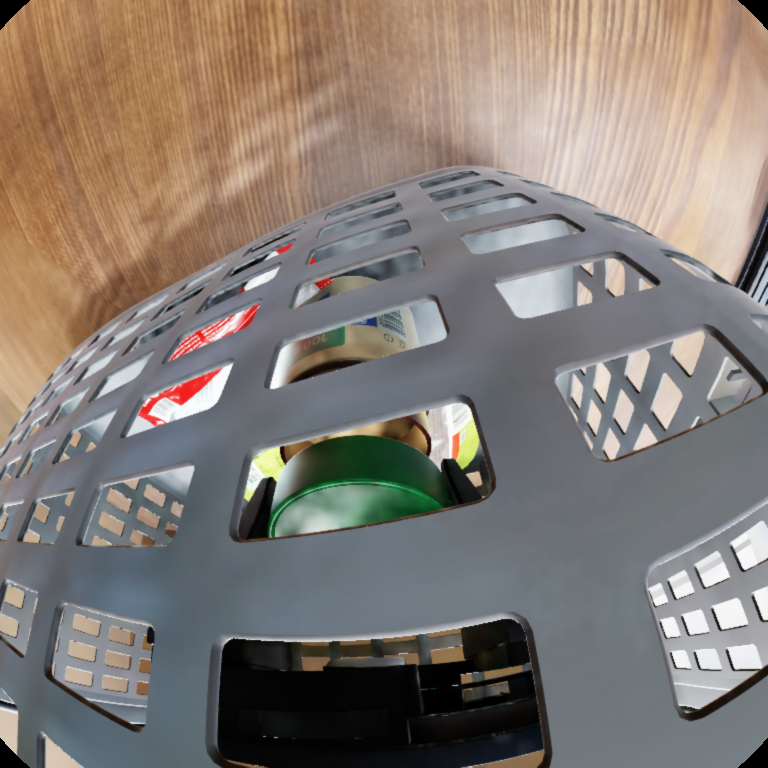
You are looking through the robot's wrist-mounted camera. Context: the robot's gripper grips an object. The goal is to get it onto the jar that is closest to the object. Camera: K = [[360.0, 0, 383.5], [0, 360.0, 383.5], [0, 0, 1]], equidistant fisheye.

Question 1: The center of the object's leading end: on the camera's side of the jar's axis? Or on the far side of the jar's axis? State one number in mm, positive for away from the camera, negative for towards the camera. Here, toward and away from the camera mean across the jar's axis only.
9
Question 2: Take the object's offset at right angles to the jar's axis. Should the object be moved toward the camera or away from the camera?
toward the camera
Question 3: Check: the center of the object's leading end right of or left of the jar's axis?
right
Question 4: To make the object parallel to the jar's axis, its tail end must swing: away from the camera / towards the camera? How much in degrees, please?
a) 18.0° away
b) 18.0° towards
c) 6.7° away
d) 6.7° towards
a
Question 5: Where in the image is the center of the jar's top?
(356, 455)
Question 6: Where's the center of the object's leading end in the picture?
(361, 503)
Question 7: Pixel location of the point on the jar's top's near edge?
(354, 406)
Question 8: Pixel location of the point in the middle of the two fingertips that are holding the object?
(360, 477)
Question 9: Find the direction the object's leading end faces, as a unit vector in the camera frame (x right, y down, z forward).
[-0.04, -0.47, 0.88]
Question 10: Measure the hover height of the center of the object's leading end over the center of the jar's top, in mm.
16
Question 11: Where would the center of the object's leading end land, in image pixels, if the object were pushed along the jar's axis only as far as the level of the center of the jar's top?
(359, 467)
